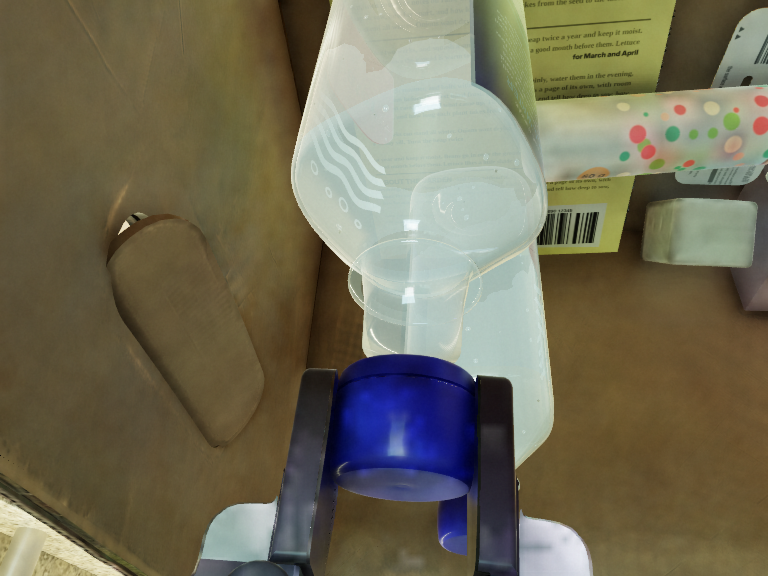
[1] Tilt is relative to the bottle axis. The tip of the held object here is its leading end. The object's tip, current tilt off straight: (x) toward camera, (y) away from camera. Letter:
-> x
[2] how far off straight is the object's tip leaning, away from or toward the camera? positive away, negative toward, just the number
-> -8°
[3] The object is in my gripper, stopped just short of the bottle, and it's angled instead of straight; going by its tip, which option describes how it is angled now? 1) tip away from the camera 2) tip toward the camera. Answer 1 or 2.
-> 2
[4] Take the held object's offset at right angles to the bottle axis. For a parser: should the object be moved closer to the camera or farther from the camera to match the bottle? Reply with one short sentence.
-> It should be moved farther from the camera.
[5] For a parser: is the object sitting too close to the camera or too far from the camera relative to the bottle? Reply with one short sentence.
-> It is too close to the camera.
